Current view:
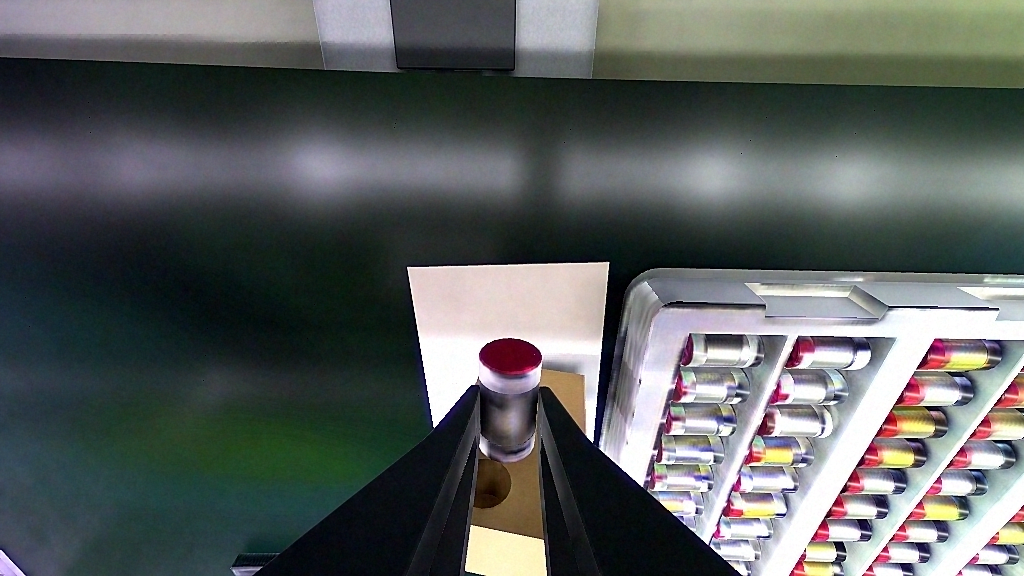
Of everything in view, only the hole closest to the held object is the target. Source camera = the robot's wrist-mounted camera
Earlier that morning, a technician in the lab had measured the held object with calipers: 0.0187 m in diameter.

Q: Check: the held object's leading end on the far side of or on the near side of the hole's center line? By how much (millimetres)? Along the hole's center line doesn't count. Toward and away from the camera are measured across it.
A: near side, 0.1 mm
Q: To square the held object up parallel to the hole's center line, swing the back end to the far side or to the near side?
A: near side
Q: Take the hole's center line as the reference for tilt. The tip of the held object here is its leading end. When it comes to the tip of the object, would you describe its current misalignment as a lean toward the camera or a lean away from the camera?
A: Toward
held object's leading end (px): [506, 440]
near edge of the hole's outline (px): [481, 508]
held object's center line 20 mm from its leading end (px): [508, 391]
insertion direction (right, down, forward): [-0.06, 0.90, 0.43]
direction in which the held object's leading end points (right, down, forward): [-0.05, 0.92, 0.39]
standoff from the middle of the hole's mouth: 21.2 mm
